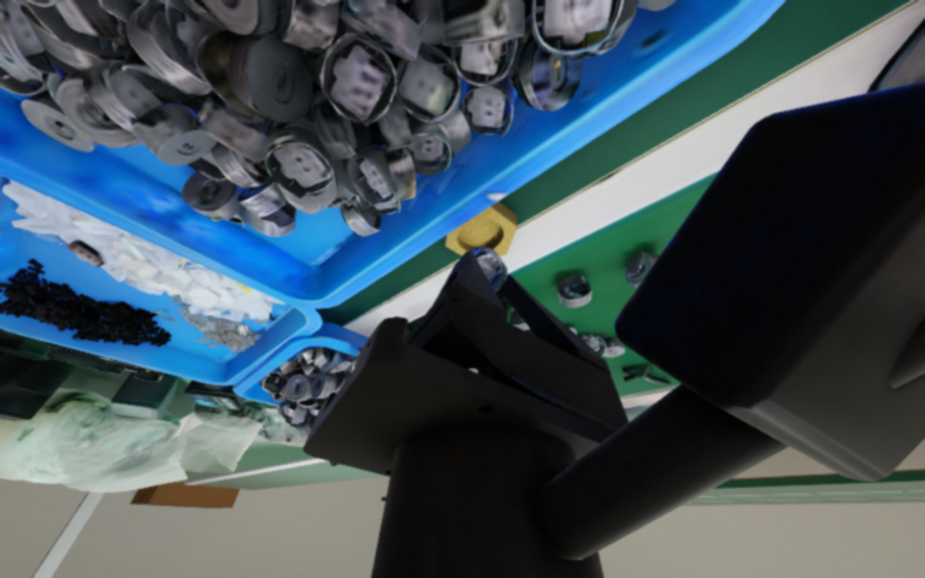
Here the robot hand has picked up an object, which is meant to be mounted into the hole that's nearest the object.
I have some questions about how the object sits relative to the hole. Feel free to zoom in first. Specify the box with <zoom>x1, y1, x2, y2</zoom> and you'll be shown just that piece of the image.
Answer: <zoom>410, 160, 590, 340</zoom>
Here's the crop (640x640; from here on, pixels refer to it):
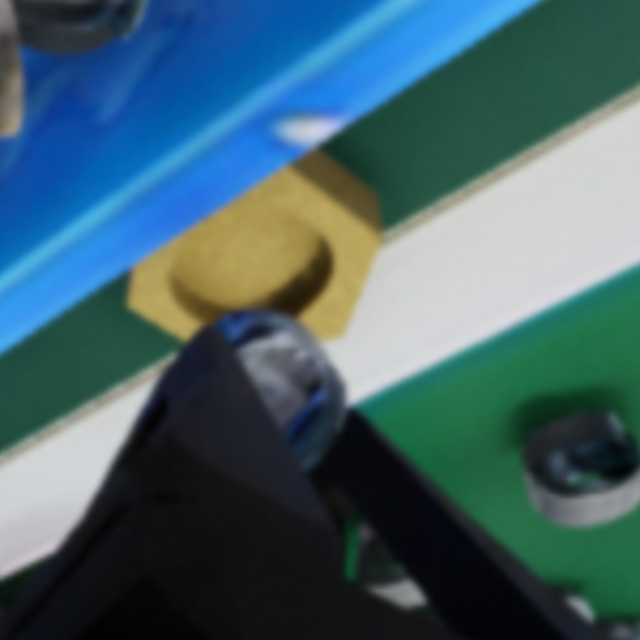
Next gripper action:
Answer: Swing the object's tail end 10° left and 21° to the far side, pivoting on its leading end. Move the object 9.4 mm to the far side. Then guide it straight in.
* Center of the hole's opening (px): [250, 274]
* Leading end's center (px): [248, 386]
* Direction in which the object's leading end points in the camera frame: [-0.14, -0.49, 0.86]
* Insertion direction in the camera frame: [0.02, -0.78, 0.62]
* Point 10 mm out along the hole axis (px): [250, 309]
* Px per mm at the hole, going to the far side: 3.9
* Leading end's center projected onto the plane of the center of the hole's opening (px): [245, 237]
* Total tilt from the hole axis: 23°
